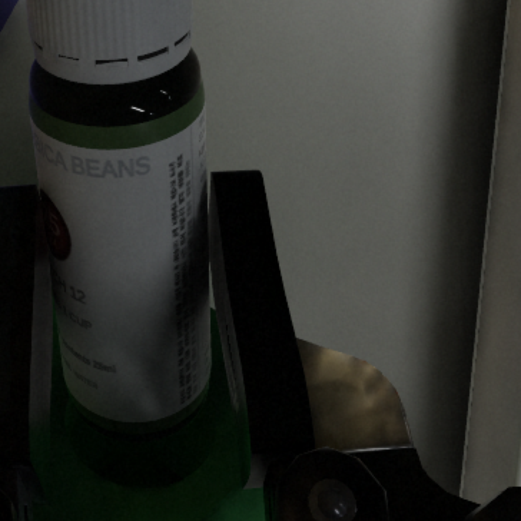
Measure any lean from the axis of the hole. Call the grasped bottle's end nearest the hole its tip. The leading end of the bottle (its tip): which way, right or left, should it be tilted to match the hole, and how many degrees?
Left, 5.0°
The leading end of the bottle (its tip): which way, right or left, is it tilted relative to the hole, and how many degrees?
Right, 5.0°
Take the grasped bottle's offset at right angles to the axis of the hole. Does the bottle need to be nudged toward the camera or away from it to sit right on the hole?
Toward it
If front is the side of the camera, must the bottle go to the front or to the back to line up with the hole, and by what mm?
To the front, 1.7 mm.
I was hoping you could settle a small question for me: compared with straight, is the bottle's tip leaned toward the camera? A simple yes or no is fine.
Yes
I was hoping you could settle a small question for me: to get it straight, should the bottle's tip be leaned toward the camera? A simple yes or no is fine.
No
